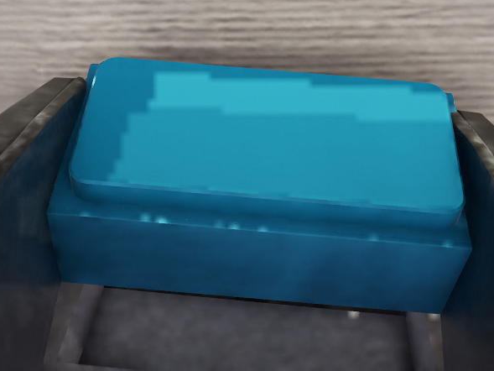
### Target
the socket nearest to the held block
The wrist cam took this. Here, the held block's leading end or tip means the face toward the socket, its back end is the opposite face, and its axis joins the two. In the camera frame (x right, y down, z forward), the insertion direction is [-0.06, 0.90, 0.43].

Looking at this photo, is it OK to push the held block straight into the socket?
No. Tilt the held block's back end 17° away from the camera, pivoting on its leading end. Then slide it straight in.

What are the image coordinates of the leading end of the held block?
(259, 217)

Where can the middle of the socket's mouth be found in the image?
(252, 308)

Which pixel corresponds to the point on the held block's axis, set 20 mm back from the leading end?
(268, 144)

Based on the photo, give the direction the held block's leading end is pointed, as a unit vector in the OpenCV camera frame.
[-0.05, 0.73, 0.68]

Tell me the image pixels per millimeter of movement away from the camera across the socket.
3.9

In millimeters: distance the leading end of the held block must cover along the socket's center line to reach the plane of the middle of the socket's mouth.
21.5 mm

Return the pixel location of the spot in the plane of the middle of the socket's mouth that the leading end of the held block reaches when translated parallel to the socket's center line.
(252, 308)

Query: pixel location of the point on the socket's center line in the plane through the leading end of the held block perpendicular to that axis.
(259, 216)
